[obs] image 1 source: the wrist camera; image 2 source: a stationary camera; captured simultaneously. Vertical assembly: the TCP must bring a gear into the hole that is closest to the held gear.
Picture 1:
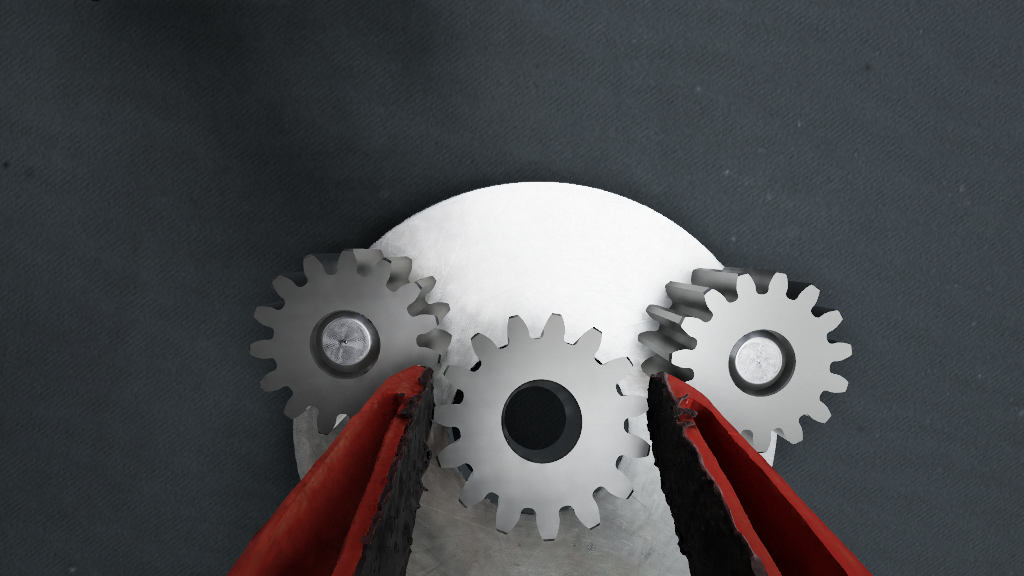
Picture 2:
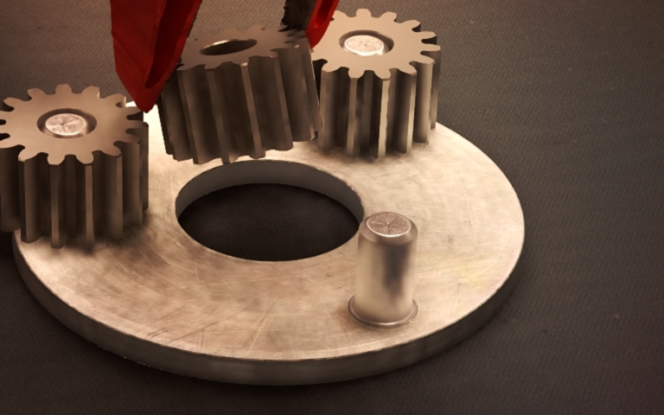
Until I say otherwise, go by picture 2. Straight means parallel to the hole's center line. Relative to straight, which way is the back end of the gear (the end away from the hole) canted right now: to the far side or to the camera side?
Far side
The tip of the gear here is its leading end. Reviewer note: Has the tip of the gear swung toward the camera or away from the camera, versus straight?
The tip has swung 14.4° toward the camera.
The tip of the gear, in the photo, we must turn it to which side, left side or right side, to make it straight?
left
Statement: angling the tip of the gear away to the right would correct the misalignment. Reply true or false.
false
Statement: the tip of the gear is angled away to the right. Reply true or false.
true
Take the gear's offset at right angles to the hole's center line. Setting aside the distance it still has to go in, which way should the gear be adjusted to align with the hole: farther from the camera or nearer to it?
Nearer
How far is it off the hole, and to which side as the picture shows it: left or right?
7 mm to the left
